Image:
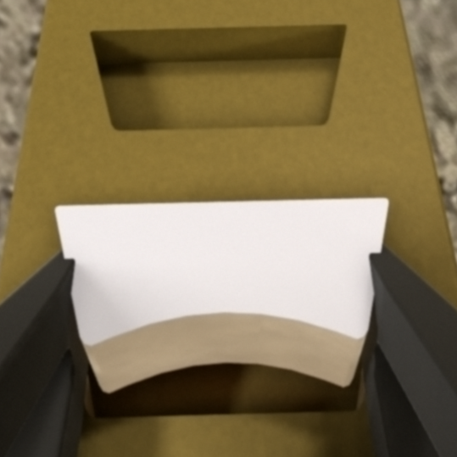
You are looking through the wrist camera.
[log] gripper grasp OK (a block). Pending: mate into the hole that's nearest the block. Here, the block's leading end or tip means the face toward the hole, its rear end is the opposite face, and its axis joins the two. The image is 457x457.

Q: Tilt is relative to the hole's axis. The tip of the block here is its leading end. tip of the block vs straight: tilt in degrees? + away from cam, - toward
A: -2.0°
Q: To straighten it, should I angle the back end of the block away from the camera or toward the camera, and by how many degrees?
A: Toward the camera, 2.0 degrees
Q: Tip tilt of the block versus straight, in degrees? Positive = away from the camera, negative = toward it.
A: -2.0°
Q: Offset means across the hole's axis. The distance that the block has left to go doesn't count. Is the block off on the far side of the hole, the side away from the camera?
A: Yes
